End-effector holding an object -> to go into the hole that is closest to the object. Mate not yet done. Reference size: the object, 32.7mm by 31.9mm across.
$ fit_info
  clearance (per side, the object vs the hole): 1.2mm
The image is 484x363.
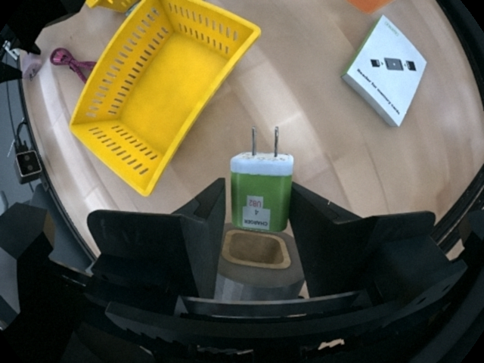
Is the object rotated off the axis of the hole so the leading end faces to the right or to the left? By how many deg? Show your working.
Leading end at (261, 219)
50 mm back along its center line: (264, 137)
If it were straight, that would be at (277, 138)
The difference has a component of 13.0 px to the left
At about 1.79 px/mm, that's 13.0 / 1.79 = 7.3 mm
Its tail end leans asin(7.3 / 50) = 8° that way, so its leading end points to the right
=> 8 deg right

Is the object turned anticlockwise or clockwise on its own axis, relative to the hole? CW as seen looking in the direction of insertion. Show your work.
Across its leading end, its midline runs from (236, 216) to (287, 222)
Matched to the hole, that would run from (235, 219) to (287, 219)
So it's rolled about 13° clockwise
=> Clockwise

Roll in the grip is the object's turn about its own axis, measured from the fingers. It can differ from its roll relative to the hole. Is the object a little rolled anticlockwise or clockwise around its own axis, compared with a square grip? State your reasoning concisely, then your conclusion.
Across its leading end, its midline runs from (236, 216) to (287, 222)
Square in the fingers, that would run from (235, 219) to (286, 219)
So it's rolled about 14° clockwise
=> Clockwise

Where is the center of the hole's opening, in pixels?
(256, 247)

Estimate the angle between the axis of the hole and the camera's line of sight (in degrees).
59

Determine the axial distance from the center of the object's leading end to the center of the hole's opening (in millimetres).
20.6

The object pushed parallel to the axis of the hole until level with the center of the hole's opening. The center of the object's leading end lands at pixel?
(255, 247)

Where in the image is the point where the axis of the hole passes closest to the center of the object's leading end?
(262, 219)

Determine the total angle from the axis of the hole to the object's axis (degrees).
10
